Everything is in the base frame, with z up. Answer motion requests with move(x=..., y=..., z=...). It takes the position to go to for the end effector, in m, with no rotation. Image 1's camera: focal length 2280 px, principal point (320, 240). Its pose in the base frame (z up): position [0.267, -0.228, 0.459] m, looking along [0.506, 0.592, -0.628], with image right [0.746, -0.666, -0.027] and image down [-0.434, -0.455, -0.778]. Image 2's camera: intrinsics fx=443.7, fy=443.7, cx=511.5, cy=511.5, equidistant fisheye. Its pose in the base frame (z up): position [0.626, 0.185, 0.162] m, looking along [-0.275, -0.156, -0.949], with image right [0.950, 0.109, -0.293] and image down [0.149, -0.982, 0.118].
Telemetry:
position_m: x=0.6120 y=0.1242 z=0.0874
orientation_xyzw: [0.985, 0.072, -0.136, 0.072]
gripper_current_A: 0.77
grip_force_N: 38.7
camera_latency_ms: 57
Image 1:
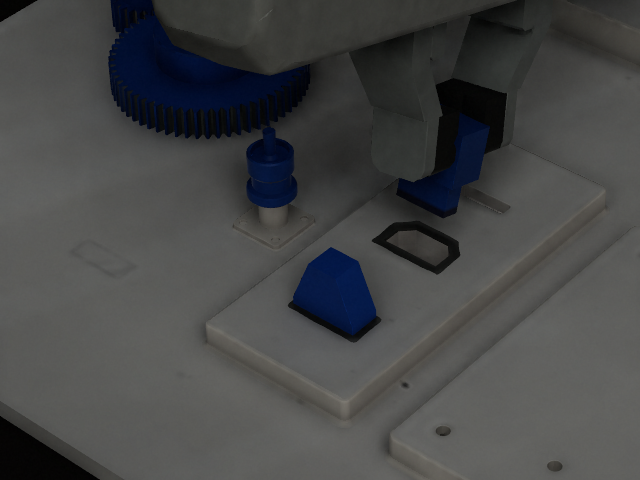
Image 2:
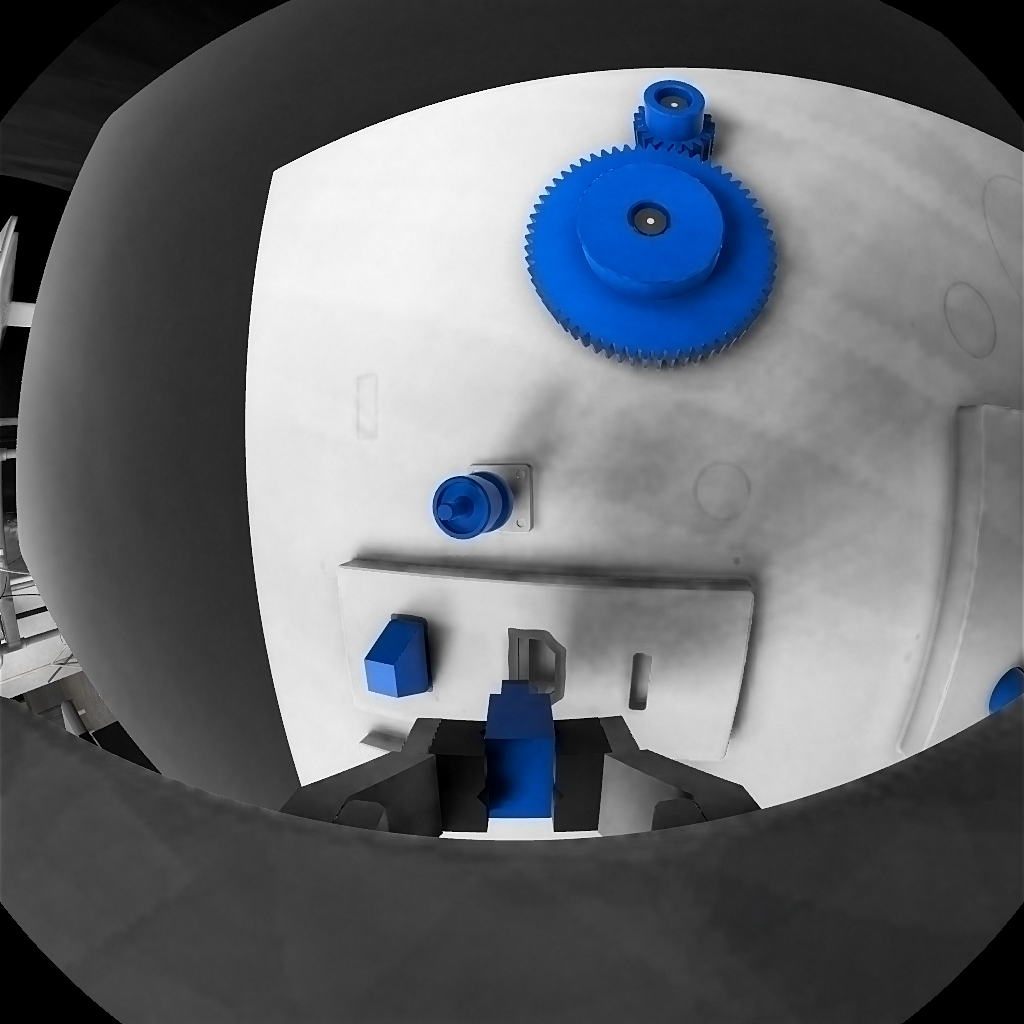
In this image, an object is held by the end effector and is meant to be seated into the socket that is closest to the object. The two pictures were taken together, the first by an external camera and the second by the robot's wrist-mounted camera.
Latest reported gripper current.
0.77 A

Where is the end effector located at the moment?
x=0.6120 y=0.1242 z=0.0874

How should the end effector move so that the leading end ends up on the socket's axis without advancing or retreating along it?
move(x=0.6116, y=0.1266, z=0.0874)
